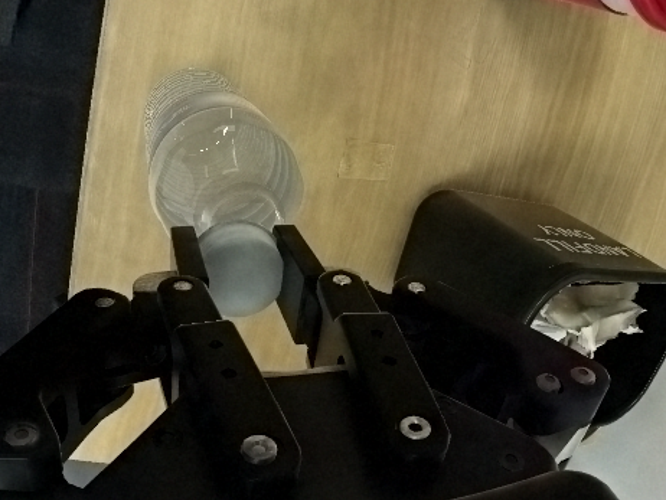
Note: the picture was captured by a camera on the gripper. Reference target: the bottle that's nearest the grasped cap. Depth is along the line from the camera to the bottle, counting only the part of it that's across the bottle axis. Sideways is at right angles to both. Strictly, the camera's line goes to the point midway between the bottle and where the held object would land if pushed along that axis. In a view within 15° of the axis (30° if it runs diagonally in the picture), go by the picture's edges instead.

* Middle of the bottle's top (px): (245, 228)
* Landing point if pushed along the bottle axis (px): (225, 234)
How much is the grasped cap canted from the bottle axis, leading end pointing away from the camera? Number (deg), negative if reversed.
0
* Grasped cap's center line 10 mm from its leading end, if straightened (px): (240, 277)
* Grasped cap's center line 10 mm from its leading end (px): (240, 277)
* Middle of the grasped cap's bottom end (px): (234, 261)
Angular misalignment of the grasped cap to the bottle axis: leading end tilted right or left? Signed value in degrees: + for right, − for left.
0
